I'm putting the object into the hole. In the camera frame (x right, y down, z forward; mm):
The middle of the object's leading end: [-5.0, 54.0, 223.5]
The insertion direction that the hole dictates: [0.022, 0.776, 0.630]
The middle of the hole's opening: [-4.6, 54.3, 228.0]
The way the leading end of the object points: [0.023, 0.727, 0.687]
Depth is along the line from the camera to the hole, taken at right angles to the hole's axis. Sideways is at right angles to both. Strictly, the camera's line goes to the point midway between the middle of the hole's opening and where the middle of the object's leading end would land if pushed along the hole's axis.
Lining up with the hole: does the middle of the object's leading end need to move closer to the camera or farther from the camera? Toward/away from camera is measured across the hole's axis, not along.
farther
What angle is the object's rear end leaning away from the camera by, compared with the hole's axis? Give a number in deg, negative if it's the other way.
-4.3
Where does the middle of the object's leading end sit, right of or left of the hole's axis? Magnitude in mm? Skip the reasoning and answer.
left, 0.5 mm
